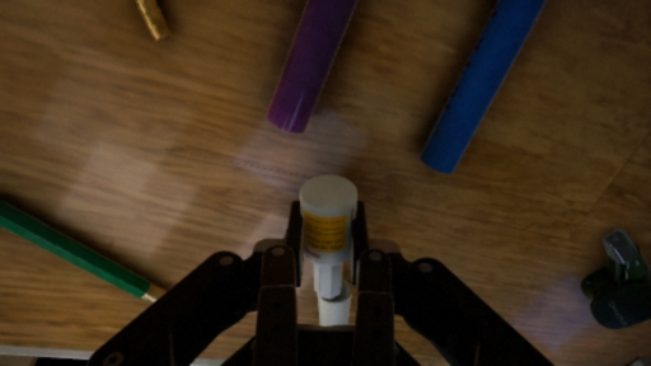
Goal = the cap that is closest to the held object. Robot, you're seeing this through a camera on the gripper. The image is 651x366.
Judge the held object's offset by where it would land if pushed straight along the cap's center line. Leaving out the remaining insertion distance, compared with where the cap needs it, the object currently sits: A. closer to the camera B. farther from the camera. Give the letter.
A

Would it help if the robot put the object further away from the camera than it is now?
Yes

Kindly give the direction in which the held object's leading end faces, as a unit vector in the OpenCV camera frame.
[0.00, 0.81, 0.58]

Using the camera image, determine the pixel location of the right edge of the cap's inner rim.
(349, 289)

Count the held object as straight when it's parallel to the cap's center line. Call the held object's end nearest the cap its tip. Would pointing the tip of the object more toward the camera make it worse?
No

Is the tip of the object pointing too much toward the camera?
No

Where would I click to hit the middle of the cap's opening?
(334, 289)

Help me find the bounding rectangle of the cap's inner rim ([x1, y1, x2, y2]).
[319, 279, 349, 300]

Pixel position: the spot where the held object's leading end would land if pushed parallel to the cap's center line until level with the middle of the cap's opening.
(328, 299)

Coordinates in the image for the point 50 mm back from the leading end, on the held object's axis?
(328, 215)

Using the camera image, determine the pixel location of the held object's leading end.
(328, 287)
